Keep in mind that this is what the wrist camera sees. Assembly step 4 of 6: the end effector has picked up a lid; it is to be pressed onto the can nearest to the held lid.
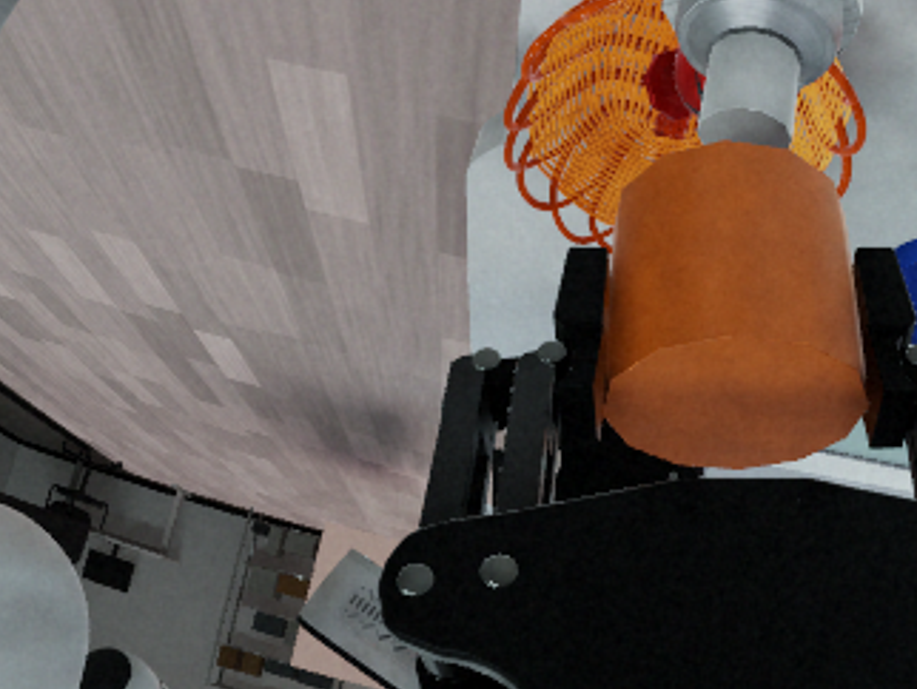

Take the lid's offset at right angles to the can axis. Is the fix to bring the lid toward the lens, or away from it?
Toward the lens, 3.5 mm.
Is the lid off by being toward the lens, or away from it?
Away from the lens, 3.5 mm.
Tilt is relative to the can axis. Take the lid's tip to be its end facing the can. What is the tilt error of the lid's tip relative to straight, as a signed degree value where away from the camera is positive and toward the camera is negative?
+11°
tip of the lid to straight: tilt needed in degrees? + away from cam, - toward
-11°
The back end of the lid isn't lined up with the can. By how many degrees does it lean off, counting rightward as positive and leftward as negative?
+8°
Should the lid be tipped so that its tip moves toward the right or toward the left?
Its tip should move toward the right.
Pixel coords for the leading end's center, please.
[729, 223]
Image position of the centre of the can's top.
[744, 137]
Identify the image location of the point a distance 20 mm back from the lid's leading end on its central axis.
[733, 311]
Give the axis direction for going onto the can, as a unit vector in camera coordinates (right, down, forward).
[0.18, -0.89, 0.42]
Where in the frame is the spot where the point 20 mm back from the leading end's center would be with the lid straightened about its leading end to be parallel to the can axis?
[715, 320]
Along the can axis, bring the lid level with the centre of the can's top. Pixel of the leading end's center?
[740, 147]
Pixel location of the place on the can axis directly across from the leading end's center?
[733, 214]
